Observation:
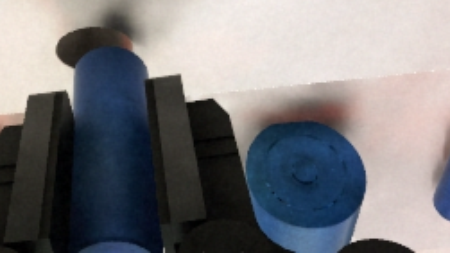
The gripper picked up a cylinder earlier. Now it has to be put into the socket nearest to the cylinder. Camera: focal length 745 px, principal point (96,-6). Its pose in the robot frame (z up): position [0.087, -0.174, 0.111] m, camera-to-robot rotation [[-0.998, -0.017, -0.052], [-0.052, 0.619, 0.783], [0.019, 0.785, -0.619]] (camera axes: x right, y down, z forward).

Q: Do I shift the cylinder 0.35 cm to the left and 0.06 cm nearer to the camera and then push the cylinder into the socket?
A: Not yet. Swing the cylinder's back end 19° further from the camera, pivoting on its leading end. Then make that move, and push it straight in.
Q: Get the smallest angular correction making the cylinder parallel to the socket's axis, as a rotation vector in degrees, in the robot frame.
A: [-19, -2, 0]
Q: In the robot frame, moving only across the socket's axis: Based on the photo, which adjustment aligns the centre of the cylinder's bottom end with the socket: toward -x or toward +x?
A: +x
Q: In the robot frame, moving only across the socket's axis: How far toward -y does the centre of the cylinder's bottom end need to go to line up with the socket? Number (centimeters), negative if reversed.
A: 0.04
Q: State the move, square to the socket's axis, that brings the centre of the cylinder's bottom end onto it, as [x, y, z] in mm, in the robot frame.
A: [3.5, -0.4, 0.0]
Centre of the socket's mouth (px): (94,50)
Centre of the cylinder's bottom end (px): (111,74)
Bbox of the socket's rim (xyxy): [55, 27, 132, 70]
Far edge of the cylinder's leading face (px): (111,103)
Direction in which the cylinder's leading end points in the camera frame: [0.01, -0.54, 0.84]
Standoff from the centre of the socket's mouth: 0.60 cm
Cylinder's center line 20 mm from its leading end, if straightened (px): (114,161)
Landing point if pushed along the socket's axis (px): (110,51)
